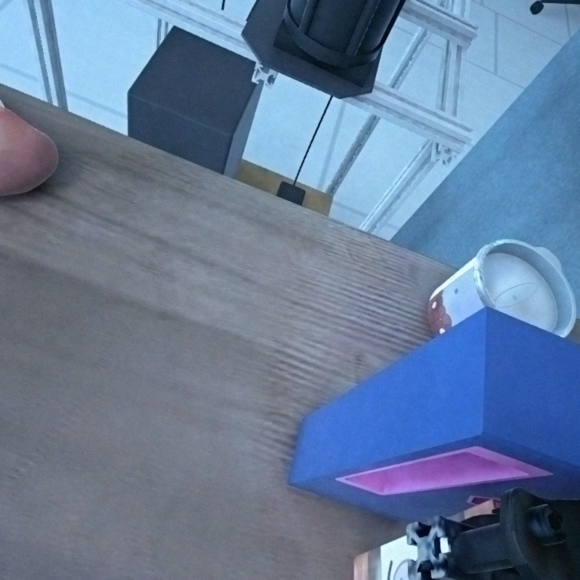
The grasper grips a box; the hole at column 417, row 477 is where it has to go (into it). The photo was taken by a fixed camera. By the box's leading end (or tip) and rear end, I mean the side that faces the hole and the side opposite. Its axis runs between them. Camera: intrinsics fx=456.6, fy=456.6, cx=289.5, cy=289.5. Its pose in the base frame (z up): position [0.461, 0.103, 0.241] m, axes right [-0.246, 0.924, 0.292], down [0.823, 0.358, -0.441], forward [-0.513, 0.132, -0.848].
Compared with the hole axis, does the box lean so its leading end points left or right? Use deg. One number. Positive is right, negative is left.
-11
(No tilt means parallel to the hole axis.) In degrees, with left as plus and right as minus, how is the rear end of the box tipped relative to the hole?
-11°
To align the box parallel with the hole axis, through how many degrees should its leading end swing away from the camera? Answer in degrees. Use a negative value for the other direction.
-11
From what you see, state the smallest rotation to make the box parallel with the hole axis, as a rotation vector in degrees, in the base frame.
[0, 15, -4]
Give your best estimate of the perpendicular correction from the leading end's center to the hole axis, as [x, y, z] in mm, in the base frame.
[0.0, -12.9, 10.8]
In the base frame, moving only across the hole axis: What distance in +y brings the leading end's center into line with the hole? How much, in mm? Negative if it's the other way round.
-12.9
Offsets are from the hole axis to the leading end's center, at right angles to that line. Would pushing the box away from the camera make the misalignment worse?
Yes
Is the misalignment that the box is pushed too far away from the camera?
Yes
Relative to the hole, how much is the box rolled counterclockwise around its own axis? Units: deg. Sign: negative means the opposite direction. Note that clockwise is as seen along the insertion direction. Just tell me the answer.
-5
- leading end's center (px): (429, 537)
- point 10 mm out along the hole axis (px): (414, 509)
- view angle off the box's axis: 72 degrees
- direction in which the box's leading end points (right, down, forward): [0.10, -0.70, 0.71]
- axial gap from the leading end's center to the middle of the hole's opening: 15.2 mm
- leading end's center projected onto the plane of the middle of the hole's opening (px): (433, 491)
